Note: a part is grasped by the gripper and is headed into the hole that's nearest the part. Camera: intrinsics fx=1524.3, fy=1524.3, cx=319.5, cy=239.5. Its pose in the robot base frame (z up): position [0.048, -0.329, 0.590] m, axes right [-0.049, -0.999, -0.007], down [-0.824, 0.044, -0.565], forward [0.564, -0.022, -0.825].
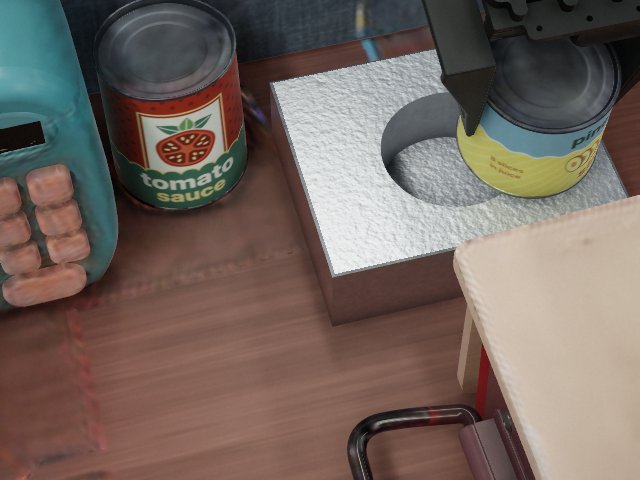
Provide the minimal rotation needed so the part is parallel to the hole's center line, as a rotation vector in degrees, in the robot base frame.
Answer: [-2, 7, 0]
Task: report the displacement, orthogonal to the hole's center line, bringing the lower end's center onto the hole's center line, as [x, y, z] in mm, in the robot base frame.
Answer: [-0.5, 33.5, 0.0]
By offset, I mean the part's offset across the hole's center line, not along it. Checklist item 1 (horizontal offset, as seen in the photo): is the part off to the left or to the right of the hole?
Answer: Right
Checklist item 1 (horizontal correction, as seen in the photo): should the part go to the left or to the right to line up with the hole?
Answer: Left
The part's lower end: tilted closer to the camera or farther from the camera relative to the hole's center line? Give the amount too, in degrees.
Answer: Farther, 6°
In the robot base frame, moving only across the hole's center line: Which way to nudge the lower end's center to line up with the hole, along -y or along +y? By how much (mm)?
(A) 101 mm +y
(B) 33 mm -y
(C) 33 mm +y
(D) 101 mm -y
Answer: C
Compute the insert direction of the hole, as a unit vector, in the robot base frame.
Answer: [0.00, 0.00, -1.00]
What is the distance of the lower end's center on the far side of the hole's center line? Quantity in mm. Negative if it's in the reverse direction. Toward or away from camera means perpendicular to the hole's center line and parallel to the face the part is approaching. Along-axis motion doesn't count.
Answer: 8
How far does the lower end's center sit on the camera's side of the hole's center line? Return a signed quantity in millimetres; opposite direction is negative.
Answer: -8
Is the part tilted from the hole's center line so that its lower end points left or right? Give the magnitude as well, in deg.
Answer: Left, 3°
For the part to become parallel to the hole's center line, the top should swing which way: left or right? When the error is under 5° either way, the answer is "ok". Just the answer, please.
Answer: ok
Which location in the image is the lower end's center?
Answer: [526, 137]
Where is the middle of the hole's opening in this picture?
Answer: [452, 148]
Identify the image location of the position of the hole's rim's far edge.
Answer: [460, 92]
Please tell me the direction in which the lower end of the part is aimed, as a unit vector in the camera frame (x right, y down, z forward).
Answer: [-0.03, 0.46, 0.89]
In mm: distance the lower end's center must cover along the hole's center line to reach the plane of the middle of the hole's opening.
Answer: 5 mm
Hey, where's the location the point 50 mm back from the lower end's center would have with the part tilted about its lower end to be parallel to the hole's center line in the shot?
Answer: [539, 64]
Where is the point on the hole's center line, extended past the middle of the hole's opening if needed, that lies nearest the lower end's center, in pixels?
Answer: [453, 141]
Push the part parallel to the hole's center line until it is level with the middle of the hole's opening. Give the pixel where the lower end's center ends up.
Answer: [525, 144]
